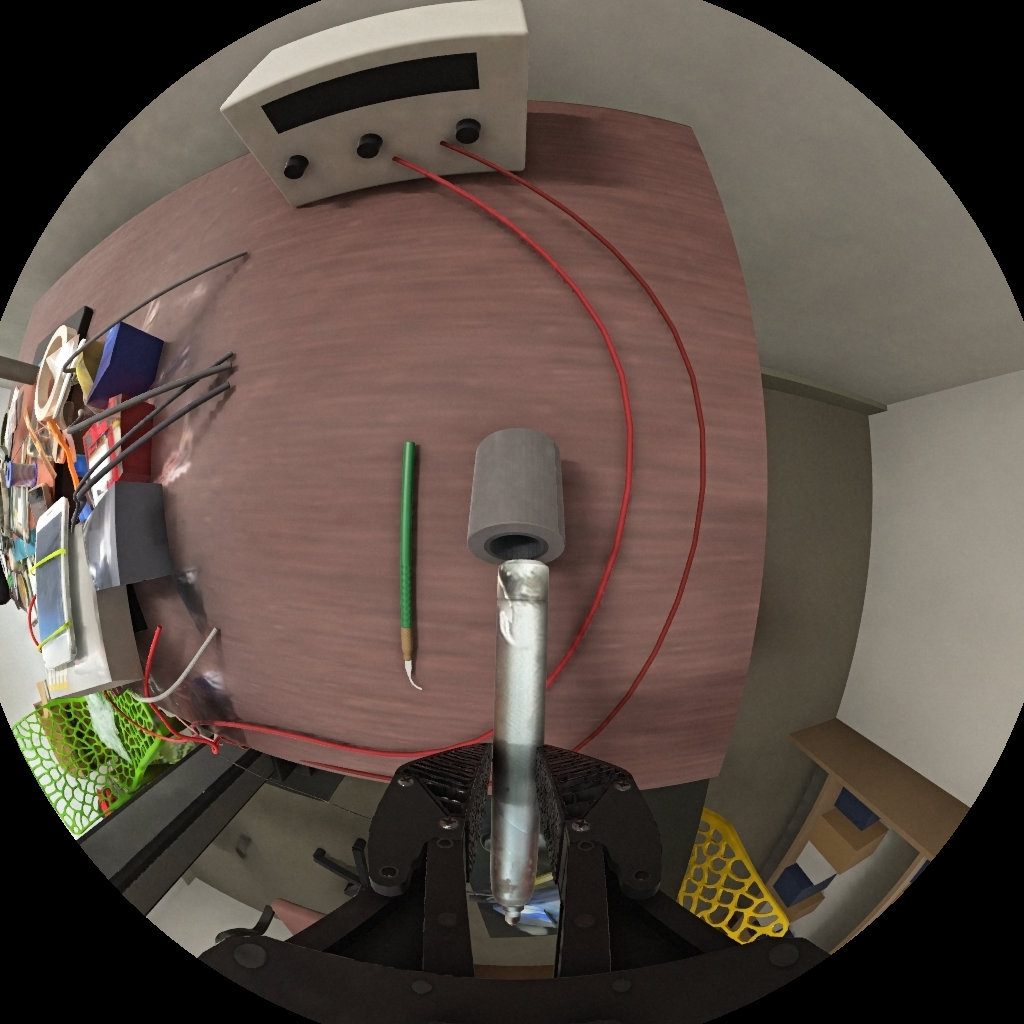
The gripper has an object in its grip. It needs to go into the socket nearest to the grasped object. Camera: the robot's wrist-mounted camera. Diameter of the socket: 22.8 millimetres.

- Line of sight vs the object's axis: 82°
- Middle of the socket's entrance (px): (516, 547)
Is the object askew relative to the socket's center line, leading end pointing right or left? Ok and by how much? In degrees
0°
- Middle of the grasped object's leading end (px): (523, 562)
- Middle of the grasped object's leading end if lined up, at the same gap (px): (515, 556)
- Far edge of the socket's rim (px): (516, 559)
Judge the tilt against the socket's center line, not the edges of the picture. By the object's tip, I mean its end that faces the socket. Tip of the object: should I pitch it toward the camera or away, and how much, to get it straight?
Away, 17°
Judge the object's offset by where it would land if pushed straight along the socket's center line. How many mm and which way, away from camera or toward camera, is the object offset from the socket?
5 mm away from the camera.
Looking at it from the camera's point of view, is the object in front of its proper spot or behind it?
behind
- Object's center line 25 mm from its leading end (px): (522, 620)
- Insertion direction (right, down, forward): [0.03, -0.85, 0.53]
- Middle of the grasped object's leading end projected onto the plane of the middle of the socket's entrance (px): (523, 553)
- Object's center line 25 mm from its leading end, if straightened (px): (522, 618)
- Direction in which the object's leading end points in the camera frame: [0.03, -0.96, 0.27]
